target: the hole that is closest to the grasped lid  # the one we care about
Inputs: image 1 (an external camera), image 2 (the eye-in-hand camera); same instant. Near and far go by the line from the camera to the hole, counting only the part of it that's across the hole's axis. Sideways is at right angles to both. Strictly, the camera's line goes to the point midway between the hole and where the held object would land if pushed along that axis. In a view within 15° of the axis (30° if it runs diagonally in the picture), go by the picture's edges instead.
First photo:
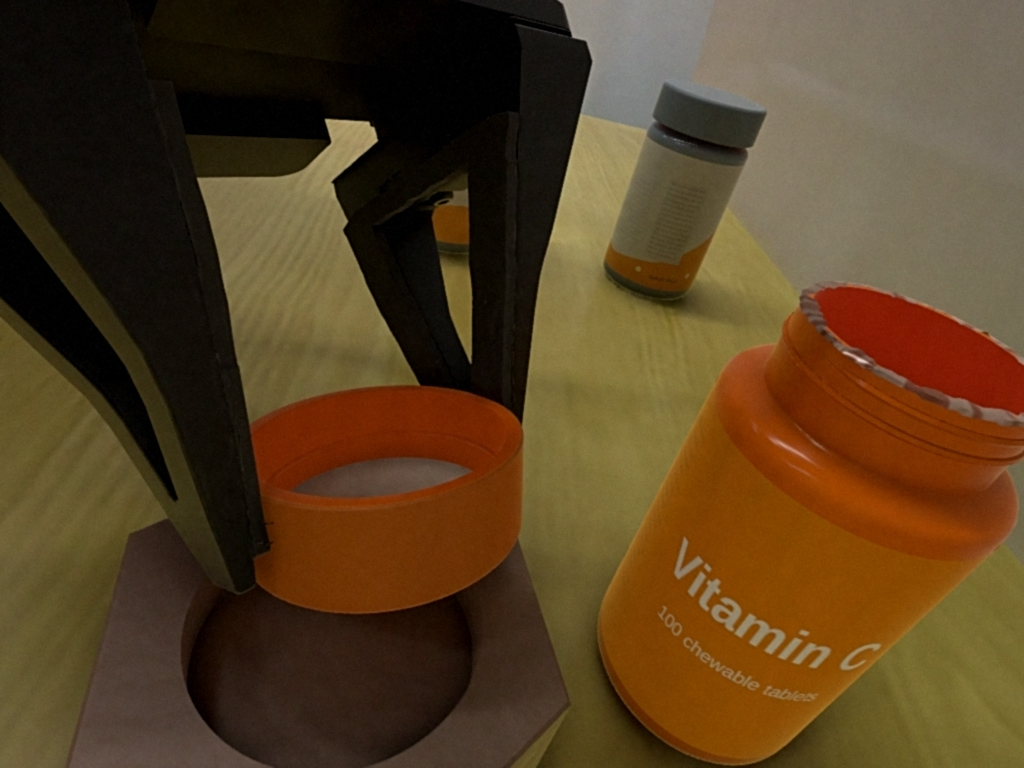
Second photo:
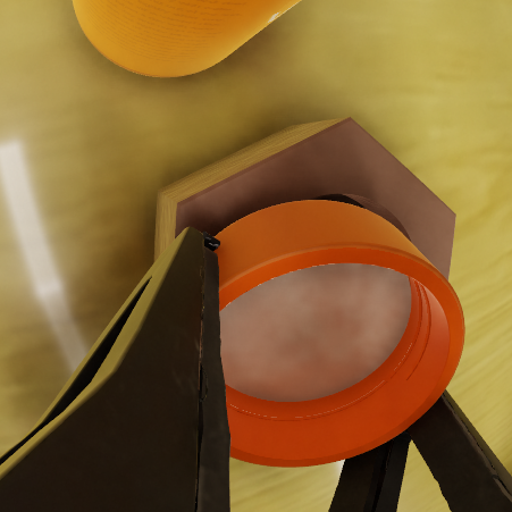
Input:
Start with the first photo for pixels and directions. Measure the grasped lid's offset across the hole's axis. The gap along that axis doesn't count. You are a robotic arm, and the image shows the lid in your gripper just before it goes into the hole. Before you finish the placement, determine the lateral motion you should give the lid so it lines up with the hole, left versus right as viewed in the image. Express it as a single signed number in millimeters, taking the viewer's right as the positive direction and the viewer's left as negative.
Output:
-5.9 mm
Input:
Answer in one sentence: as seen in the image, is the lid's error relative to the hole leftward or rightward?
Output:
Its error is rightward.
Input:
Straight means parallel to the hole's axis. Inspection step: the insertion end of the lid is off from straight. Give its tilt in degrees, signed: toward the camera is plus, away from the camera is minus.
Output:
18°
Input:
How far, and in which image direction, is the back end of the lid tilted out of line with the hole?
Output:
10° to the left
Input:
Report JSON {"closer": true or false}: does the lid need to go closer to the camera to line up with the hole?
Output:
{"closer": true}
